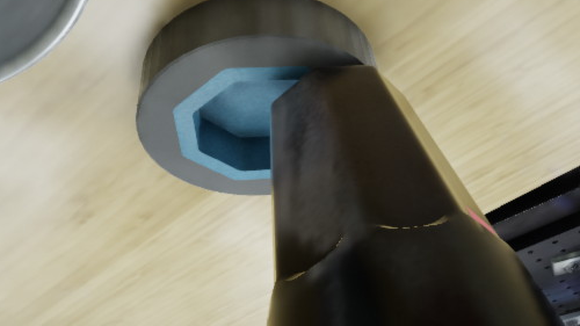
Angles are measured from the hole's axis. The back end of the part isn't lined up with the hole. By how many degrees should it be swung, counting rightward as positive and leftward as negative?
-4°

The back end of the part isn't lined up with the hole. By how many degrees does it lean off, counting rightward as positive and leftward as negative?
+4°

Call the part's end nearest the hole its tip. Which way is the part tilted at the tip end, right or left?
Left

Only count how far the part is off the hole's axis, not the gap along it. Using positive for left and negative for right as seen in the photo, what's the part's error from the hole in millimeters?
-26.6 mm

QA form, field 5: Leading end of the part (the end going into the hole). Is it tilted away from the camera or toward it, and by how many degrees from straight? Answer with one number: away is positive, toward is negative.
10°

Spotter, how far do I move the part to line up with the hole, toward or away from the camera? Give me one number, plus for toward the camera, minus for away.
-8.2 mm
